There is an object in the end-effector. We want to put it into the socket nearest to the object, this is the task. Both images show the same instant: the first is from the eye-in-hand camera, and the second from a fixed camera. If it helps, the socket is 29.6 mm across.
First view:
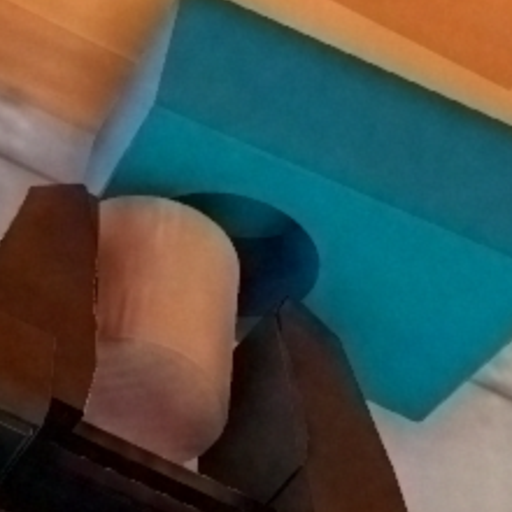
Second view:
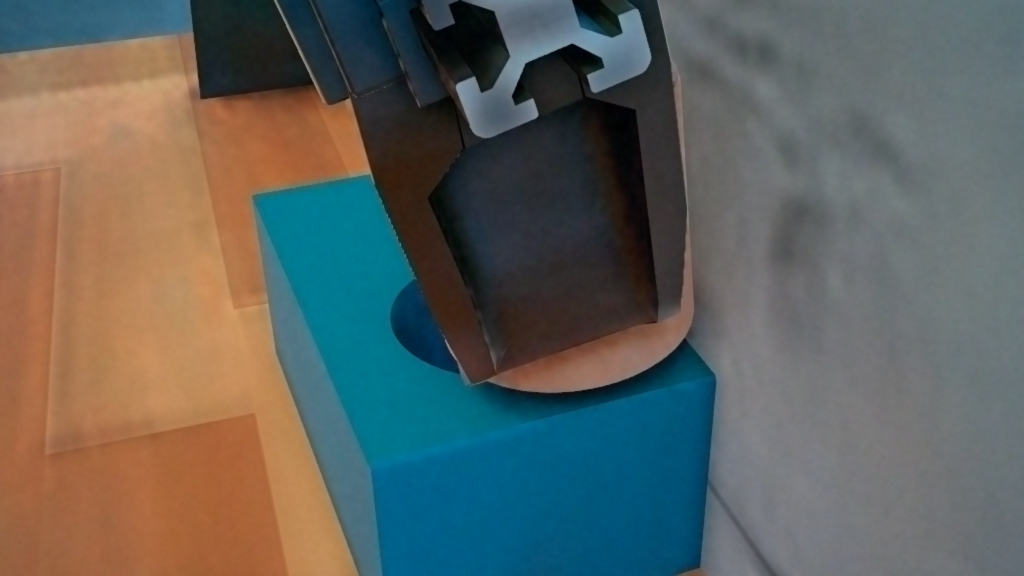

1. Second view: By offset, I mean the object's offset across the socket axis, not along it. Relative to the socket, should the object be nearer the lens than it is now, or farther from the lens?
Farther

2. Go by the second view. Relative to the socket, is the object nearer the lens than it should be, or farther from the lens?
Nearer

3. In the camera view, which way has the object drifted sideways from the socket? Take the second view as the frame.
To the right

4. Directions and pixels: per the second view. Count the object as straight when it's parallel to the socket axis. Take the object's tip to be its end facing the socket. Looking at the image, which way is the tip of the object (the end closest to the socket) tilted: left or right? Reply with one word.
right

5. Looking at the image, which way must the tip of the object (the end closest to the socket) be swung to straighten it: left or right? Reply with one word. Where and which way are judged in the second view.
left
